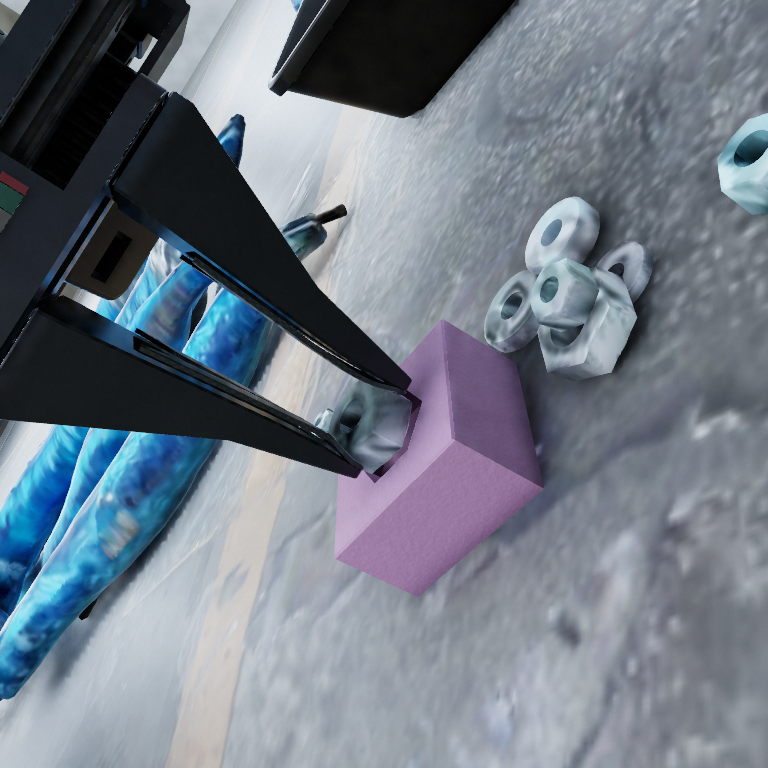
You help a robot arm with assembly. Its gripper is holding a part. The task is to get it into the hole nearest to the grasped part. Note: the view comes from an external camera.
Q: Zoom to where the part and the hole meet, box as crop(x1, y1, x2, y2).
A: crop(290, 340, 460, 510)
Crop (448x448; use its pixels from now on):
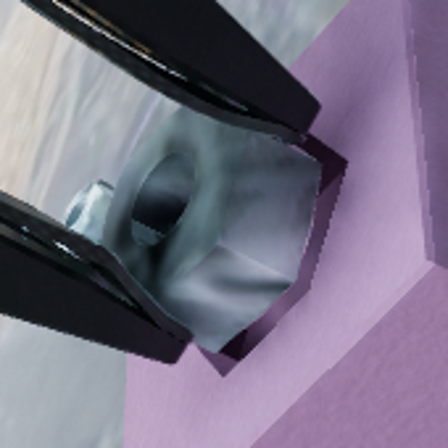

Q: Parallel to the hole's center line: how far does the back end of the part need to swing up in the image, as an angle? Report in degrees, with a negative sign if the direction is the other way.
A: 1.5

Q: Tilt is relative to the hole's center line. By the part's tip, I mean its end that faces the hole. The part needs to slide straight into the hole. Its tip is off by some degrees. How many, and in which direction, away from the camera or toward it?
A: 8.3 degrees, away from the camera.

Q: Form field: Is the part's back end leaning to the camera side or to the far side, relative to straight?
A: The back end leans 8.3° to the camera side.
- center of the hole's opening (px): x=264, y=250
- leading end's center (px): x=250, y=242
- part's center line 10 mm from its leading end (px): x=162, y=198
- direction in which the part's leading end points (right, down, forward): [0.77, 0.41, 0.49]
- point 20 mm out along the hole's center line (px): x=76, y=149
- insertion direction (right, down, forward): [0.82, 0.45, 0.36]
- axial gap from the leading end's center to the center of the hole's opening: 1.6 mm
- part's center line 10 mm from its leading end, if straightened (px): x=157, y=192
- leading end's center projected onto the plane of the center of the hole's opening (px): x=265, y=250
